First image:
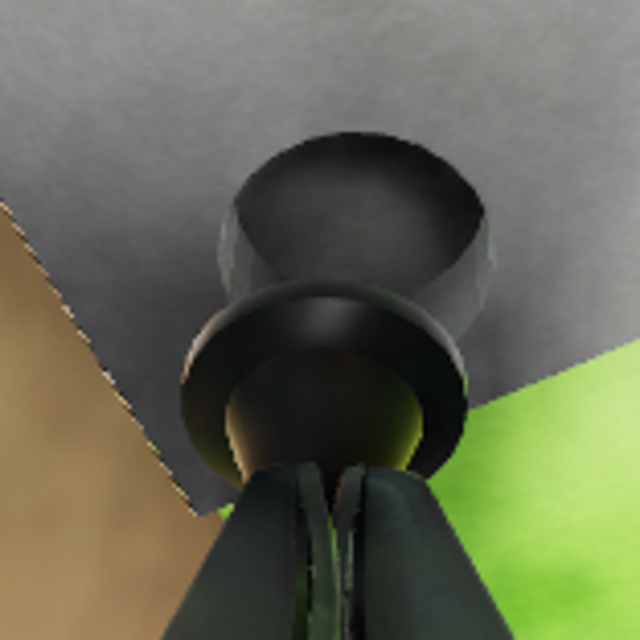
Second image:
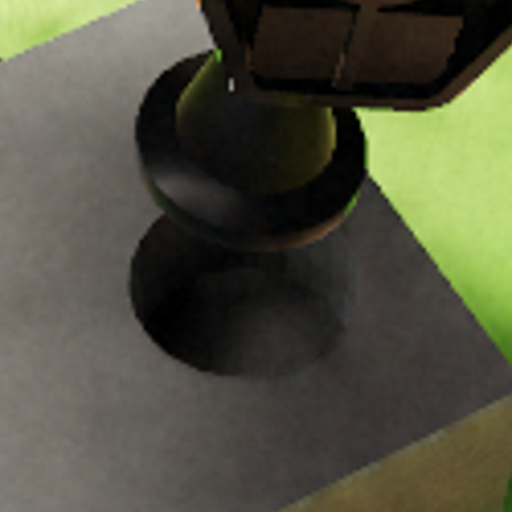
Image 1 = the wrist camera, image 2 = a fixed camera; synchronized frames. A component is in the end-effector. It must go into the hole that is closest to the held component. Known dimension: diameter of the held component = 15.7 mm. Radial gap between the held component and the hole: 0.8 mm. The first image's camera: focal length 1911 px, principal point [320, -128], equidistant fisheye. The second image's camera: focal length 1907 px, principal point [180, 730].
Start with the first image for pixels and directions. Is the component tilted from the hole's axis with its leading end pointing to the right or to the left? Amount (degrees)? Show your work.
Leading end at [325, 378]
10 mm back along its center line: [320, 502]
If it were straight, that would be at [318, 478]
The difference has a component of 3.2 px to the right
At about 19.38 px/mm, that's 3.2 / 19.38 = 0.2 mm
Its tail end leans asin(0.2 / 10) = 1° that way, so its leading end points to the left
Answer: 1 degree left
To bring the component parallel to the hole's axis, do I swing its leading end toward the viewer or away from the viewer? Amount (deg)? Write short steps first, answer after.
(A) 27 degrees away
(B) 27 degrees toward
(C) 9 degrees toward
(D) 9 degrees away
Leading end at [325, 378]
10 mm back along its center line: [320, 502]
If it were straight, that would be at [318, 478]
The difference has a component of 25.4 px away from the viewer
At about 15.79 px/mm, that's 25.4 / 15.79 = 1.6 mm
Its tail end leans asin(1.6 / 10) = 9° that way, so its leading end points toward the viewer
Answer: D
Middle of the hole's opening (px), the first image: [357, 258]
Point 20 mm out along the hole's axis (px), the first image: [350, 431]
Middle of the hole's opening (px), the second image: [243, 279]
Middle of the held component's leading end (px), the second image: [246, 166]
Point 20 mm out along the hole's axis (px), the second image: [244, 92]
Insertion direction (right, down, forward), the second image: [0.03, 0.40, 0.92]
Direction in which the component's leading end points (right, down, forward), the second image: [-0.13, 0.41, 0.90]
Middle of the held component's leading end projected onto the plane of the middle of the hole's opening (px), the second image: [245, 296]
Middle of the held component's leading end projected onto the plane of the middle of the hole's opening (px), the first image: [333, 259]
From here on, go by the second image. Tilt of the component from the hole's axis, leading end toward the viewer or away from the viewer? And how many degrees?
1 degree toward
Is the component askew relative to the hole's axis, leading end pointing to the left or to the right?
Left
